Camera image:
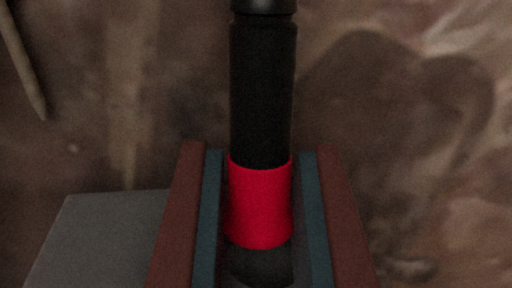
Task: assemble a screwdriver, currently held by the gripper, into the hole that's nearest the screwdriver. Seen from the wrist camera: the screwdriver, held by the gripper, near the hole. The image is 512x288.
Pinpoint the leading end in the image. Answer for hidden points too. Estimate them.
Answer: [258, 227]
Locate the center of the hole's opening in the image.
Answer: [266, 258]
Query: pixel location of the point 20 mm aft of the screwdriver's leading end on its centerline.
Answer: [260, 134]
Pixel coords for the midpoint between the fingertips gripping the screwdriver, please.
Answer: [259, 191]
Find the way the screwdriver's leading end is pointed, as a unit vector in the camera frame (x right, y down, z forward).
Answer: [-0.02, 0.91, 0.42]
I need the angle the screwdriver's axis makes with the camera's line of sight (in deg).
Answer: 54
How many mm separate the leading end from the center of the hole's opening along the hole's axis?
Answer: 4.1 mm
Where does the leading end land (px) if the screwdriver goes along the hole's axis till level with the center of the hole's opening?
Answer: [257, 243]
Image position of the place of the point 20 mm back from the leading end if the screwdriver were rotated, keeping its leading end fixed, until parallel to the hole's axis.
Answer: [259, 137]
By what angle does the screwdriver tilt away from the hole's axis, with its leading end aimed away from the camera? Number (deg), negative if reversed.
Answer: -4
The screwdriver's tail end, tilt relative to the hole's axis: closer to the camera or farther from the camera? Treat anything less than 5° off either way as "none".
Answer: none
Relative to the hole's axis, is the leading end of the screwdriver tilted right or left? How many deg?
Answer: 0°
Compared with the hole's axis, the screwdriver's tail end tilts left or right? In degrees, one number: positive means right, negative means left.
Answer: 0
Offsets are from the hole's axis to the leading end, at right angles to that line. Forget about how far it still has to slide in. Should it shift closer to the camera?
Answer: Yes
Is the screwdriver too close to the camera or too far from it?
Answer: Too far
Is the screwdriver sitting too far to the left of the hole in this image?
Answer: Yes
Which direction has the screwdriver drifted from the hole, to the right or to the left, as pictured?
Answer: It has drifted to the left.
